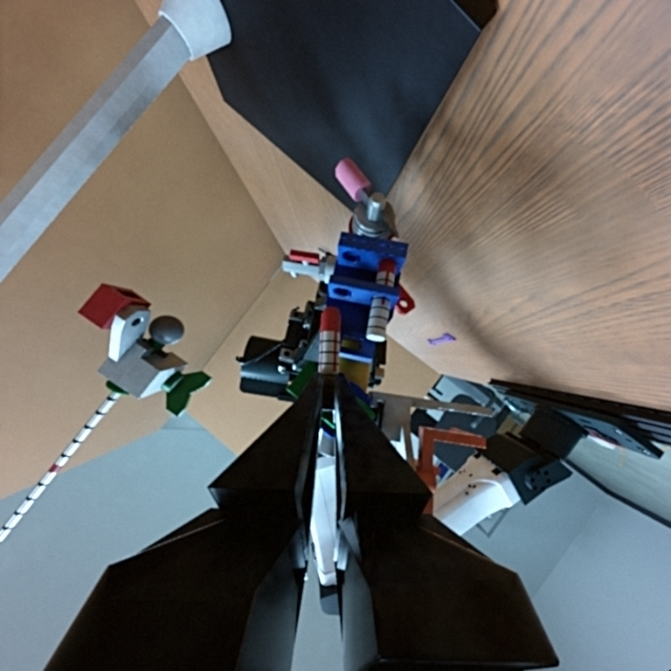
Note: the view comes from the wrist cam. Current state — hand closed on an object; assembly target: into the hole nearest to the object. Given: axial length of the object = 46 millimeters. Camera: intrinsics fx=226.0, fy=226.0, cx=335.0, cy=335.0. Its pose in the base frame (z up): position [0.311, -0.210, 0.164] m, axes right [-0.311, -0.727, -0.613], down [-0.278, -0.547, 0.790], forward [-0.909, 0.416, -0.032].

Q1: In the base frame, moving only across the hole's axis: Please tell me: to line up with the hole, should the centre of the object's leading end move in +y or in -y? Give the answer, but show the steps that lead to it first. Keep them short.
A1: Move right ≈ 3.8 mm, along [-0.39, -0.82, -0.43]
Move away from the camera ≈ 5.8 mm, along [-0.92, 0.34, 0.18]
y: 3.8 × -0.82 + 5.8 × 0.34 = -1.1 mm
So: -y

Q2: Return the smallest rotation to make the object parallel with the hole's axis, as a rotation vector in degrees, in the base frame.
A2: [-9, 4, 2]

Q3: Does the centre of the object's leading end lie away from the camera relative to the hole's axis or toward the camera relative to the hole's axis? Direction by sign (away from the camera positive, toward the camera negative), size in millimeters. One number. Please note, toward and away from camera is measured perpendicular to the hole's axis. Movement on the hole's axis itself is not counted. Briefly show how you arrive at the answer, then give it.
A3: Leading end at (331, 309), hole at (342, 292)
Gap along the axis ≈ 12.1 mm
Pushed straight in, it lands at (336, 286)
Its miss has a component of 4.8 px toward the camera
Scale that way ≈ 0.83 px/mm
Offset = 4.8 / 0.83 = 5.8 mm
So: -5.8

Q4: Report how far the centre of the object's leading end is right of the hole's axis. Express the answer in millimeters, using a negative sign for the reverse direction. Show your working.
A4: Leading end at (331, 309), hole at (342, 292)
Gap along the axis ≈ 12.1 mm
Pushed straight in, it lands at (336, 286)
Its miss has a component of 7.6 px left
Scale that way ≈ 1.98 px/mm
Offset = 7.6 / 1.98 = 3.8 mm
So: -3.8

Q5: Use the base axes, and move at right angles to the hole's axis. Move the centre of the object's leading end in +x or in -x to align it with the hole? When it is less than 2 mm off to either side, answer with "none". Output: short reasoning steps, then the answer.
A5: Move right ≈ 3.8 mm, along [-0.39, -0.82, -0.43]
Move away from the camera ≈ 5.8 mm, along [-0.92, 0.34, 0.18]
x: 3.8 × -0.39 + 5.8 × -0.92 = -6.8 mm
So: -x

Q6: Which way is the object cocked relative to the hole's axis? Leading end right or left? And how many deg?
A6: Left, 10 degrees
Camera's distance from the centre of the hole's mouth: 11.9 cm
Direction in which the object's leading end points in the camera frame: [0.03, -0.98, 0.21]
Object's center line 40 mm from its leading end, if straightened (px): (311, 393)
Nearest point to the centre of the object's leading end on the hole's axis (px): (337, 314)
